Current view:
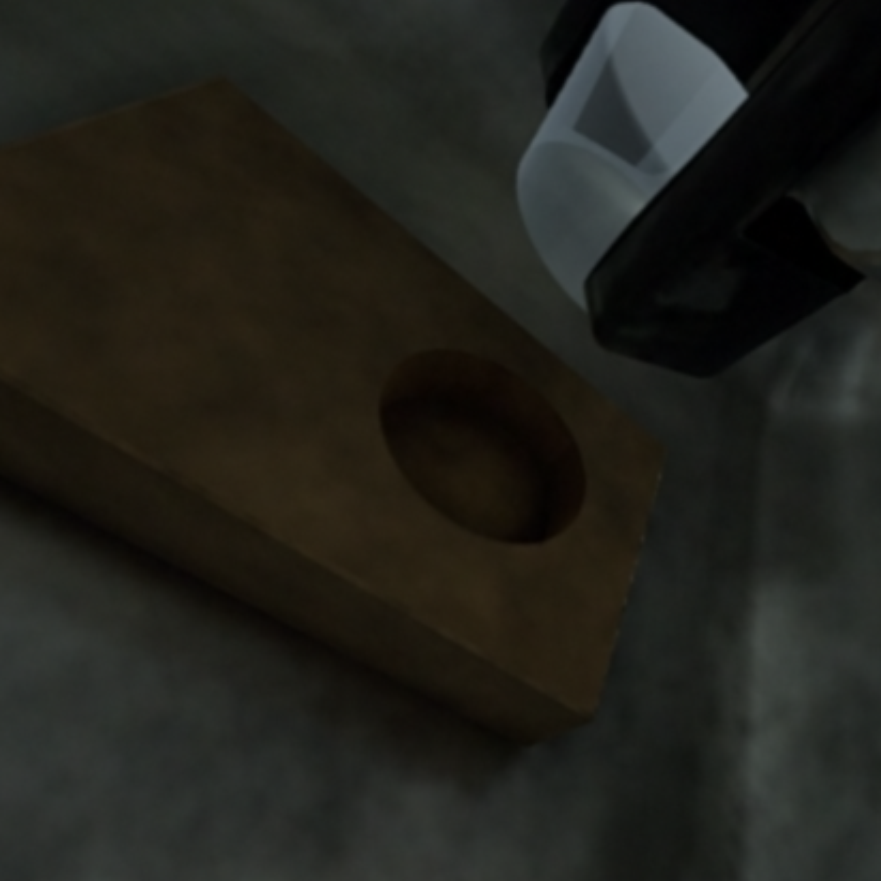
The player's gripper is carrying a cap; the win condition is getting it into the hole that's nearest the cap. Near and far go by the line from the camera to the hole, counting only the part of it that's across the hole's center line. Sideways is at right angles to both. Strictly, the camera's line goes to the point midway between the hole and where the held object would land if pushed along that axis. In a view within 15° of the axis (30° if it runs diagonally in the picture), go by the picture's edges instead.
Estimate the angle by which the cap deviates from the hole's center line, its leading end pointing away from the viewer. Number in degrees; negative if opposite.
7
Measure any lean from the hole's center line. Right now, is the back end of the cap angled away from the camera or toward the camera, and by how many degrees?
Toward the camera, 7 degrees
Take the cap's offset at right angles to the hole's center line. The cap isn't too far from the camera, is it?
Yes, it is.
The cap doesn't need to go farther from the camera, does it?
No, it doesn't.
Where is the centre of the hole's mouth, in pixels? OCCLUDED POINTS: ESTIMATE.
x=493, y=443
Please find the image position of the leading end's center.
x=616, y=244
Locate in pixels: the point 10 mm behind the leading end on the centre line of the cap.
x=666, y=184
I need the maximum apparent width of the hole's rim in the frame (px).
237 px
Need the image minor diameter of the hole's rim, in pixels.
157 px
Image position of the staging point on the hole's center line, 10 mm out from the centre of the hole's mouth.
x=530, y=397
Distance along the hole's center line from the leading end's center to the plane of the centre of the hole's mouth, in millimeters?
22 mm
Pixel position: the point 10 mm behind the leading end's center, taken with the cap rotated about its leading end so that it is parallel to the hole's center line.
x=666, y=177
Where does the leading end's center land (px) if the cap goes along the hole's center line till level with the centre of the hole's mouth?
x=532, y=356
